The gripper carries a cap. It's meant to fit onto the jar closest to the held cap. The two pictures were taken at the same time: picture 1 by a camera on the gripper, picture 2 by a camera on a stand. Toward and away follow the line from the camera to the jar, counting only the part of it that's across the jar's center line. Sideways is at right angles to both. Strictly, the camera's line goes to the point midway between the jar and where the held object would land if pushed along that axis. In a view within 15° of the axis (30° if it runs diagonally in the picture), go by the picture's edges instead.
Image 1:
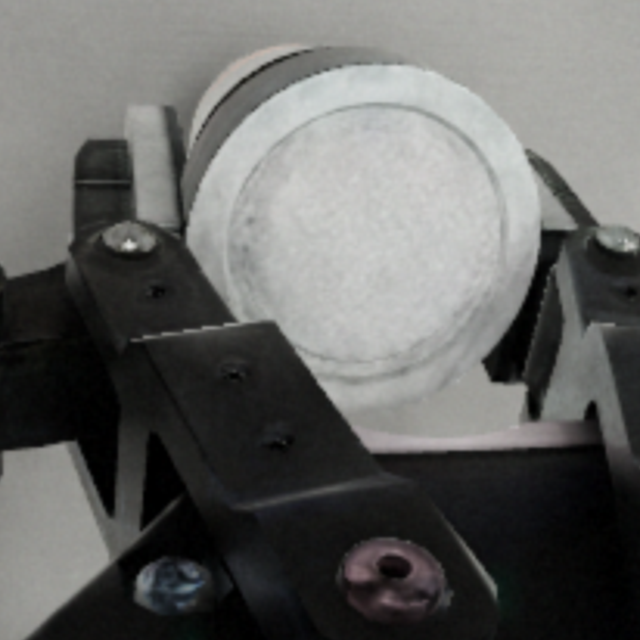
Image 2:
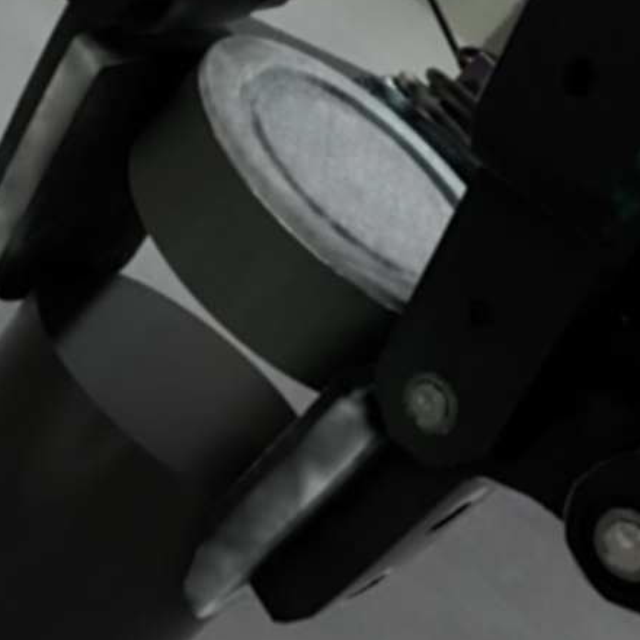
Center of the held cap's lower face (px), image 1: (344, 215)
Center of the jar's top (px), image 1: (333, 198)
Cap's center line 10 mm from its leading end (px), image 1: (364, 241)
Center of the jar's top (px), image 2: (187, 382)
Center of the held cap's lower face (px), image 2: (286, 258)
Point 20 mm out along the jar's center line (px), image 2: (300, 247)
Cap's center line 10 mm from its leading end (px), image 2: (348, 192)
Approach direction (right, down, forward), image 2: [-0.57, 0.71, 0.41]
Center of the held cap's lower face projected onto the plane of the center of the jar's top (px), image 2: (185, 379)
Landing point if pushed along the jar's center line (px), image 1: (329, 196)

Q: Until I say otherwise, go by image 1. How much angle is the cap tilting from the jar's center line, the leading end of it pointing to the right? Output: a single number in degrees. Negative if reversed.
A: -6.7

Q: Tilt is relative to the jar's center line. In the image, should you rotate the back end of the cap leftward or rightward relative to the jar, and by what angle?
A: Leftward, 6.7°

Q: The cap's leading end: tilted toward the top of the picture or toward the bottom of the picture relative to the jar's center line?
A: Up

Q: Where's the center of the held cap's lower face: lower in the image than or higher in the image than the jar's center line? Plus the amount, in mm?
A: Higher, 0.3 mm

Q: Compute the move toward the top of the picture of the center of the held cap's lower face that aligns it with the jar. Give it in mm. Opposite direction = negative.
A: -0.3
